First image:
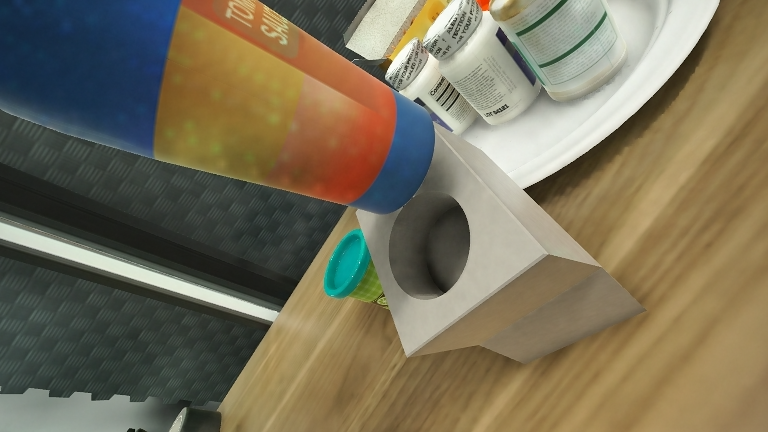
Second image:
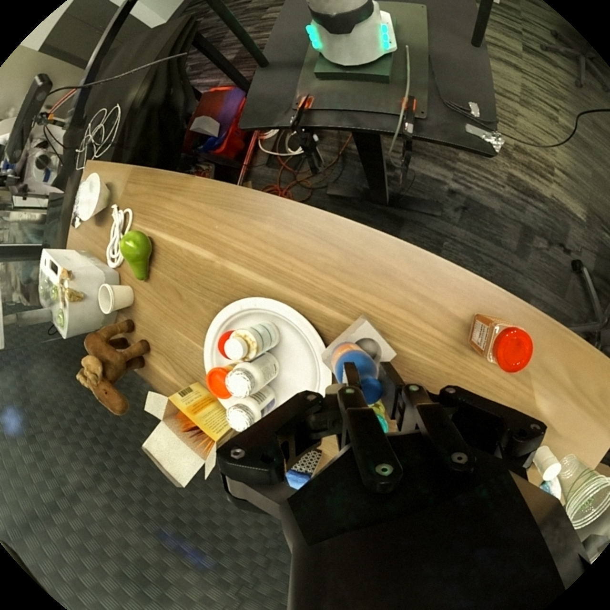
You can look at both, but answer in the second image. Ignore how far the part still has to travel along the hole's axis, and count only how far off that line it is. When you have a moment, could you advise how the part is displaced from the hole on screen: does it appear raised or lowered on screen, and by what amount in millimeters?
Lowered, 1 mm

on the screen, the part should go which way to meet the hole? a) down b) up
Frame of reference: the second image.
b

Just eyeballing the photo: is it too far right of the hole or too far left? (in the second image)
It's too far left.

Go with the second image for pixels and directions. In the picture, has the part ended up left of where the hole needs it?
Yes
